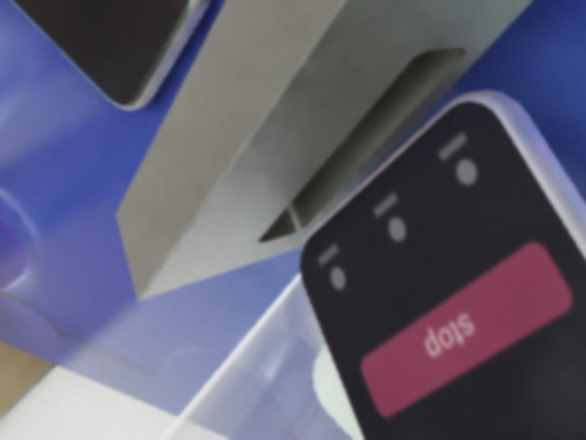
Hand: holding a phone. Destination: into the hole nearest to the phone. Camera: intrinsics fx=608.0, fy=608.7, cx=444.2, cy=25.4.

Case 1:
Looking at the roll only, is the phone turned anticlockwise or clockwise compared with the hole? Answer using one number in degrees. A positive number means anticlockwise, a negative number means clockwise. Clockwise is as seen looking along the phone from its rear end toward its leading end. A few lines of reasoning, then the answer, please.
Across its leading end, its midline runs from [310, 235] to [474, 85]
Matched to the hole, that would run from [324, 231] to [460, 87]
So it's rolled about 8° clockwise
Answer: -8
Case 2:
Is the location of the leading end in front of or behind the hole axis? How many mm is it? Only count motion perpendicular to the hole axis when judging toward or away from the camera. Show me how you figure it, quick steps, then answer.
Leading end at [383, 168], hole at [348, 159]
Gap along the axis ≈ 3.5 mm
Pushed straight in, it lands at [377, 155]
Its miss has a component of 10.2 px away from the viewer
Scale that way ≈ 1.36 px/mm
Offset = 10.2 / 1.36 = 7.5 mm
Answer: Behind, 7.5 mm
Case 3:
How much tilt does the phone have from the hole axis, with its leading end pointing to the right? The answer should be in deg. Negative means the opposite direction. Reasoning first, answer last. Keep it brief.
Leading end at [383, 168]
50 mm back along its center line: [490, 382]
If it were straight, that would be at [487, 385]
The difference has a component of 3.9 px to the right
At about 5.04 px/mm, that's 3.9 / 5.04 = 0.8 mm
Its rear end leans asin(0.8 / 50) = 1° that way, so its leading end points to the left
Answer: -1
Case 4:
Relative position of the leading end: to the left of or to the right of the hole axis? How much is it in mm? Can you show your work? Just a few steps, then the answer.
Leading end at [383, 168], hole at [348, 159]
Gap along the axis ≈ 3.5 mm
Pushed straight in, it lands at [377, 155]
Its miss has a component of 27.6 px to the right
Scale that way ≈ 4.37 px/mm
Offset = 27.6 / 4.37 = 6.3 mm
Answer: Right, 6.3 mm
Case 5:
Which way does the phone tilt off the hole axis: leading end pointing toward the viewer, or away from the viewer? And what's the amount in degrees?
0°
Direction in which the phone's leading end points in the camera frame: [-0.48, -0.77, 0.43]
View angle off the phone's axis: 73°
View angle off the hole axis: 71°
